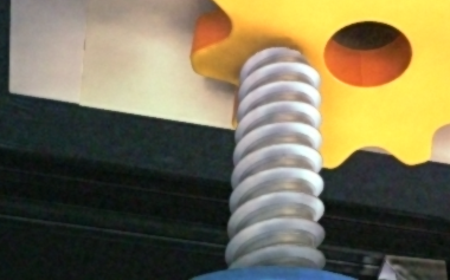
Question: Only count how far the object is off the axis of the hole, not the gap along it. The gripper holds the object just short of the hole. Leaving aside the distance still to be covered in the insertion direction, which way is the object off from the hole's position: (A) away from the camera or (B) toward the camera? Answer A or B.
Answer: A

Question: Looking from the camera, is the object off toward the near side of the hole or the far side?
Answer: Far side

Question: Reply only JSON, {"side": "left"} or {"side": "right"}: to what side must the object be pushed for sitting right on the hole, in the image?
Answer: {"side": "right"}
